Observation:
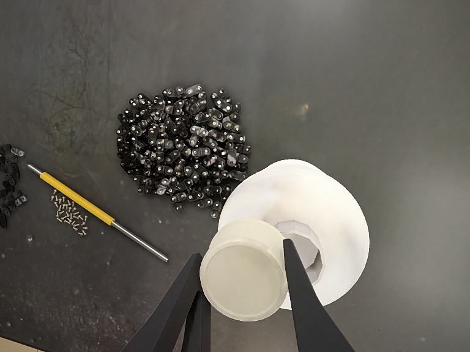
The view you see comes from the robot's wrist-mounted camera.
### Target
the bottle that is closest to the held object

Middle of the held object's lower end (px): (250, 256)
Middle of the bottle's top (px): (291, 261)
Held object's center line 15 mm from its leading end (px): (245, 270)
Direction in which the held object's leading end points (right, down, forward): [0.19, -0.12, 0.98]
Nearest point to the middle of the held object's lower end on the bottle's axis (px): (291, 264)
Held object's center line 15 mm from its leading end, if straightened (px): (245, 269)
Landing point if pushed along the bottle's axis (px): (251, 253)
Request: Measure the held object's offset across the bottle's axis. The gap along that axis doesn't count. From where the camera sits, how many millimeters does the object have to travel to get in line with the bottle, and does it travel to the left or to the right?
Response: 20.5 mm, to the right
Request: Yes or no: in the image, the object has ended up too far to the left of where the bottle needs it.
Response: Yes
